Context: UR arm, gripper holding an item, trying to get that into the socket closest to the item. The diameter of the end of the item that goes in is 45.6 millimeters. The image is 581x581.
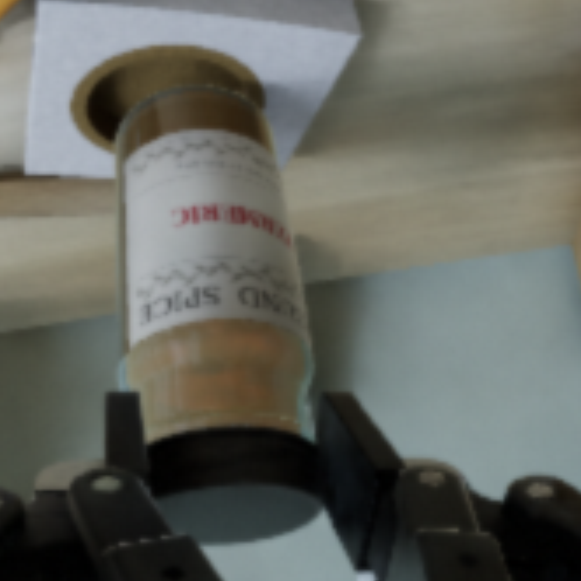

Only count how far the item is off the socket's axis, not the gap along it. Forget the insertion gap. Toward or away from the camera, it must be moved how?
Toward the camera

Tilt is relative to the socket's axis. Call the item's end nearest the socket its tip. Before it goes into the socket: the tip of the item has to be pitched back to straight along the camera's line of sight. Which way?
Toward the lens
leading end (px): (193, 139)
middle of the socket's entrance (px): (168, 108)
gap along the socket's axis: 7 mm
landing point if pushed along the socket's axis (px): (191, 119)
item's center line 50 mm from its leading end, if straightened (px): (206, 298)
